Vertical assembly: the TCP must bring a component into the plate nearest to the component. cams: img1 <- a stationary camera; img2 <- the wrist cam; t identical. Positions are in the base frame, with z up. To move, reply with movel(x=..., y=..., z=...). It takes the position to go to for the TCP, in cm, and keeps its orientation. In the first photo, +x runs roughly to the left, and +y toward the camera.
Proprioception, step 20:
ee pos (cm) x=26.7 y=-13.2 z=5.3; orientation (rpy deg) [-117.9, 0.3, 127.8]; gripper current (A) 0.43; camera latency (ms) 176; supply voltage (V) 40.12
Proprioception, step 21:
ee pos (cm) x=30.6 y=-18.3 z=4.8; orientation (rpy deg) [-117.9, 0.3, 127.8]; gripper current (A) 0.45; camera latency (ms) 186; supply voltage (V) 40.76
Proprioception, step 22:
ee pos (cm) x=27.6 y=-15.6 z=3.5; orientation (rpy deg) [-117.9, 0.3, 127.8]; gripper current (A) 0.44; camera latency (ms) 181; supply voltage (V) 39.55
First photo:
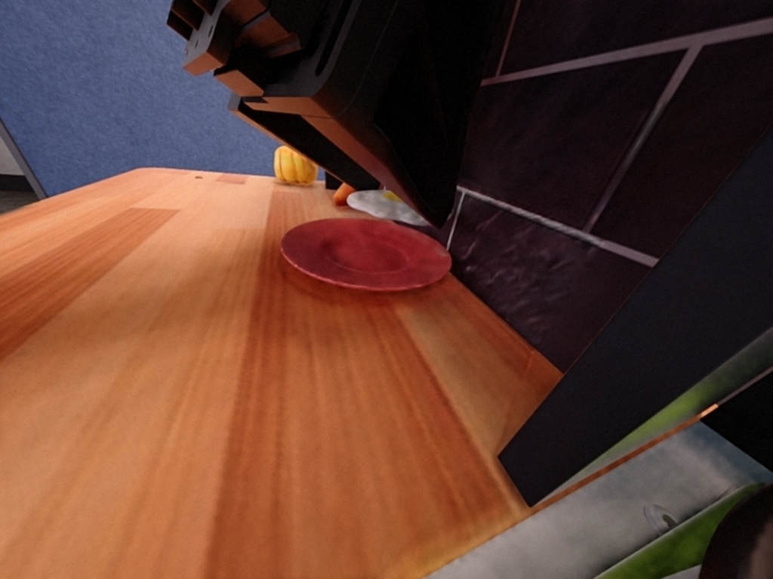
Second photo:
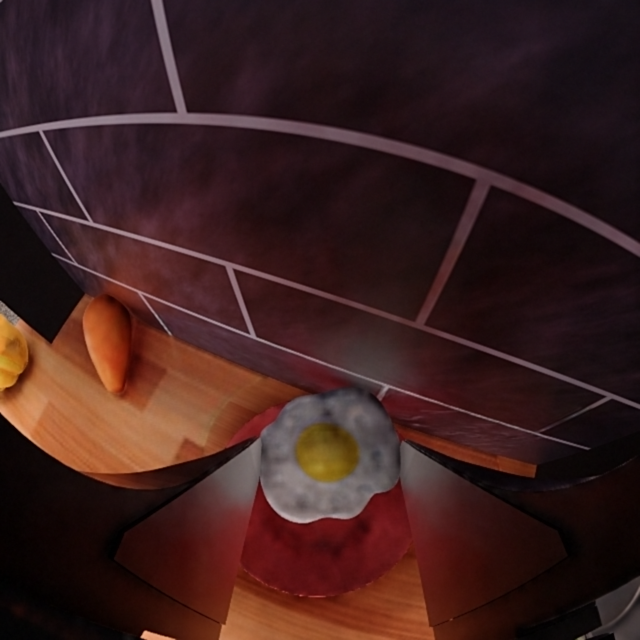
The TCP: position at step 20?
x=26.7 y=-13.2 z=5.3
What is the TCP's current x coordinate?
27.6
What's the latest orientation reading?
[-117.9, 0.3, 127.8]
